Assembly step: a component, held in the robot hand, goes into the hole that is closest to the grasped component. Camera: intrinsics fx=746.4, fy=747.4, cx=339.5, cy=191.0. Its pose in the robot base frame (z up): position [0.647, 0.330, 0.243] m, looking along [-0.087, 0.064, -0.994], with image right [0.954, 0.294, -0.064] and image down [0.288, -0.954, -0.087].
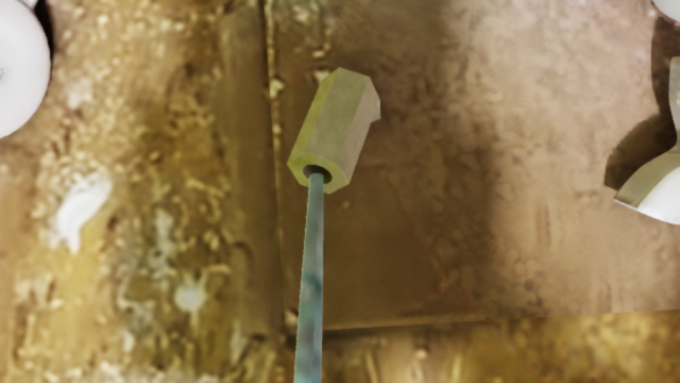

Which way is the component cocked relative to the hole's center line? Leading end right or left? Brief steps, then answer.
Leading end at (316, 176)
30 mm back along its center line: (311, 285)
If it were straight, that would be at (277, 276)
The difference has a component of 35.3 px right
At about 4.23 px/mm, that's 35.3 / 4.23 = 8.3 mm
Its rear end leans asin(8.3 / 30) = 16° that way, so its leading end points left
=> left
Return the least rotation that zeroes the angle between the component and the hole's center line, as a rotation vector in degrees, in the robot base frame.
[-4, -8, -14]
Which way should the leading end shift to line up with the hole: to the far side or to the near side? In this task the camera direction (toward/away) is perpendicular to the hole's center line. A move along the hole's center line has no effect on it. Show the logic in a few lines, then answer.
Leading end at (316, 176), hole at (317, 174)
Gap along the axis ≈ 2.1 mm
Pushed straight in, it lands at (319, 170)
Its miss has a component of 4.4 px to the near side
Scale that way ≈ 2.12 px/mm
Offset = 4.4 / 2.12 = 2.1 mm
=> far side
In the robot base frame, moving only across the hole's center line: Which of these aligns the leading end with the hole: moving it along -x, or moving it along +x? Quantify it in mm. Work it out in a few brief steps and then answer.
Move right ≈ 0.0 mm, along [0.99, -0.07, -0.13]
Move to the far side ≈ 2.1 mm, along [-0.15, -0.48, -0.86]
x: 0.0 × 0.99 + 2.1 × -0.15 = -0.3 mm
=> -x, 0.3 mm
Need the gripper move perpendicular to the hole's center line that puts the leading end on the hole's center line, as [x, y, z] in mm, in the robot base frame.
[-0.3, -1.0, -1.8]
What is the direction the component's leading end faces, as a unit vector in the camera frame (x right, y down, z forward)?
[0.02, -0.87, 0.49]
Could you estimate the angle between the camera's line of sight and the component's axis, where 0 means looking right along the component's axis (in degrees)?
60°
